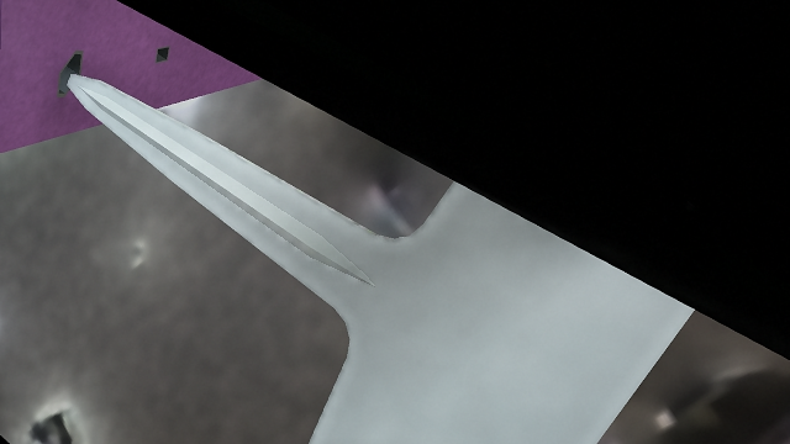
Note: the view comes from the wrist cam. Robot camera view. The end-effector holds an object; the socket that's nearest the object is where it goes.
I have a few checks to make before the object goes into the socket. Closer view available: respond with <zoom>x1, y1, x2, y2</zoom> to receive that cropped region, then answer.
<zoom>0, 0, 290, 290</zoom>
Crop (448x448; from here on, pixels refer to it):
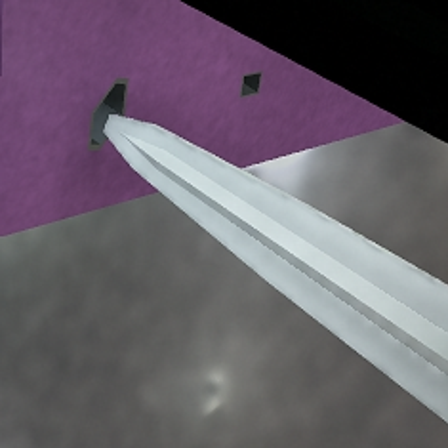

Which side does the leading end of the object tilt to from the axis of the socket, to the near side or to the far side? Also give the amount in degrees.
Near side, 4°

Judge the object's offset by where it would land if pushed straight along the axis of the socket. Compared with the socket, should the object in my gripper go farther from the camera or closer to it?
It should go farther from the camera.

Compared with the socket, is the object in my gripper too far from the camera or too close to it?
It's too close to the camera.

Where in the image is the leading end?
(109,123)

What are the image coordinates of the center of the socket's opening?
(108,114)

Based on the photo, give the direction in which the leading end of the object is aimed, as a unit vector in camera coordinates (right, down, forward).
[-0.82, -0.53, 0.21]

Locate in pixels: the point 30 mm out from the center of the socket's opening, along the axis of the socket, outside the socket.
(302,249)

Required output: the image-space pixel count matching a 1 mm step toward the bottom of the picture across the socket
9.0

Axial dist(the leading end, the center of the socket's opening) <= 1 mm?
No

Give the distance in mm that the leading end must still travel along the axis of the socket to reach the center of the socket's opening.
5.4 mm

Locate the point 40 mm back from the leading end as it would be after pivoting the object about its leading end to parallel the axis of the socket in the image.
(390,319)

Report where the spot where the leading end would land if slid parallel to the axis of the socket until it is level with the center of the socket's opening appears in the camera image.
(76,99)

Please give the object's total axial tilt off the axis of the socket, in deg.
4°
